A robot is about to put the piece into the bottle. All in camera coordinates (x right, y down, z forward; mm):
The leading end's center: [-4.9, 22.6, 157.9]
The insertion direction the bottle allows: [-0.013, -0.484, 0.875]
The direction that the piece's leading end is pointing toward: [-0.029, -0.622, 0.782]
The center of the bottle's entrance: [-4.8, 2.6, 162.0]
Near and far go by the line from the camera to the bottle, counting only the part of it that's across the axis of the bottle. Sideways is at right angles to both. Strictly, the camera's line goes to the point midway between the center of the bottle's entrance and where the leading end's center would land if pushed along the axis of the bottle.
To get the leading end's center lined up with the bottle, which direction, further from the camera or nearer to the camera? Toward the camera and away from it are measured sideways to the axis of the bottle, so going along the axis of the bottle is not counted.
Nearer
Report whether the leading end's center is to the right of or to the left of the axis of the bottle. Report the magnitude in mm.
0 mm
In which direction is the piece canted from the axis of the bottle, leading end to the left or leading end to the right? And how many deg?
1° left
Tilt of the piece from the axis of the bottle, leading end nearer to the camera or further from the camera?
Nearer
